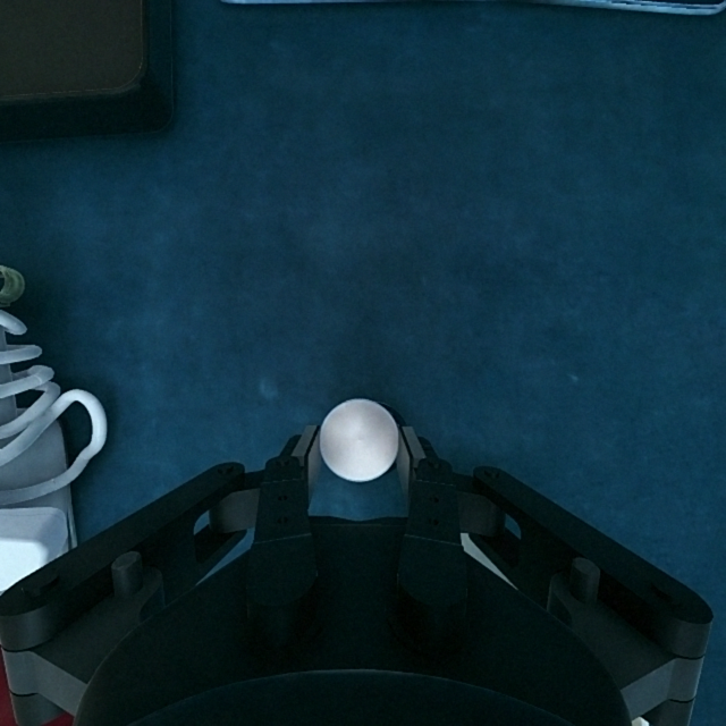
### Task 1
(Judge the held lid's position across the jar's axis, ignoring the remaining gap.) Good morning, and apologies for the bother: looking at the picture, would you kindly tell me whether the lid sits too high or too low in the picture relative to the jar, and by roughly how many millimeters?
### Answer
Too high, by 3.5 mm

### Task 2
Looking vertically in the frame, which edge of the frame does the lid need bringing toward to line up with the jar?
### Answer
The bottom edge

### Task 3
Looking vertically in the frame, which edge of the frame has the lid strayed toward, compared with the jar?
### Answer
The top edge

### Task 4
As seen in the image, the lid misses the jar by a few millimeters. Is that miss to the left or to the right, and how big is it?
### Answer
To the left, 8.1 mm

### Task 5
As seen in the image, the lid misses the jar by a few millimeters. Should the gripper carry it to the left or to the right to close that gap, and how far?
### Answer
To the right, 8.1 mm
